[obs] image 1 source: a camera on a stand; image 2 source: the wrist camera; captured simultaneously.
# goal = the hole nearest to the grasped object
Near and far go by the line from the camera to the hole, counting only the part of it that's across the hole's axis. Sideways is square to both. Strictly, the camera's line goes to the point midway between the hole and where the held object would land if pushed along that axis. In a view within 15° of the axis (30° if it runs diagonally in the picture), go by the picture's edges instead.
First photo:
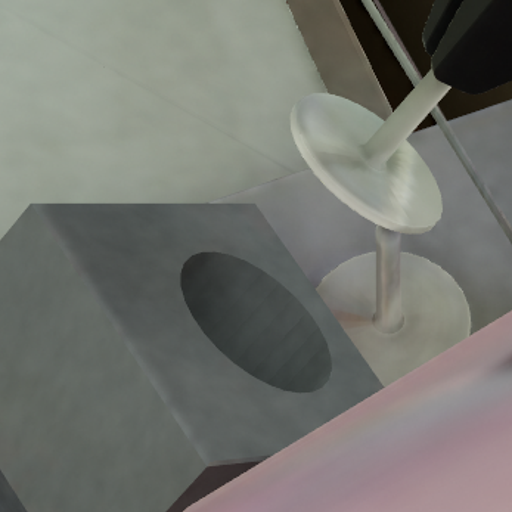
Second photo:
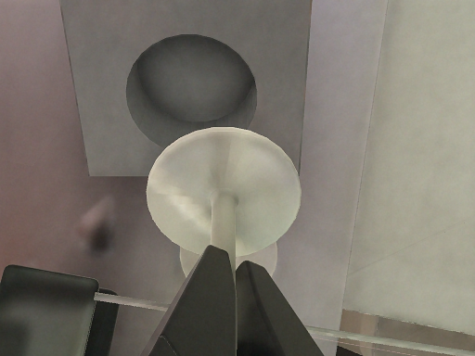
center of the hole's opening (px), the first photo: [256, 321]
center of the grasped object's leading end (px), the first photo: [363, 166]
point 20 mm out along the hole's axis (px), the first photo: [318, 252]
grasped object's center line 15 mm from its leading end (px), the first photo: [410, 112]
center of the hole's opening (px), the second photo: [191, 98]
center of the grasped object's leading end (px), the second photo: [224, 193]
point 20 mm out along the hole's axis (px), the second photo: [186, 133]
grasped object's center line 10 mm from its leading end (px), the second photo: [223, 220]
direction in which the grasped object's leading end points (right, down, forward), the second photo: [-0.01, -0.54, 0.84]
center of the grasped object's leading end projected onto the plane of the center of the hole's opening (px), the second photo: [225, 125]
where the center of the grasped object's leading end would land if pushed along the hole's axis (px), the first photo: [258, 284]
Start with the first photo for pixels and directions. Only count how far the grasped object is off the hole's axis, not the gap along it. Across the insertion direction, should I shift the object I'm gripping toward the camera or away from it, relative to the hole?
I should shift it toward the camera.
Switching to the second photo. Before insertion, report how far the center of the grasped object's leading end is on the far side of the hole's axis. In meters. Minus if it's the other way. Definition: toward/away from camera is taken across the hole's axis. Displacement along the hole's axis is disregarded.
0.0073
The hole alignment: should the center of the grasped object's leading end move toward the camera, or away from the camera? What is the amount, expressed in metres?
toward, 0.0073 m
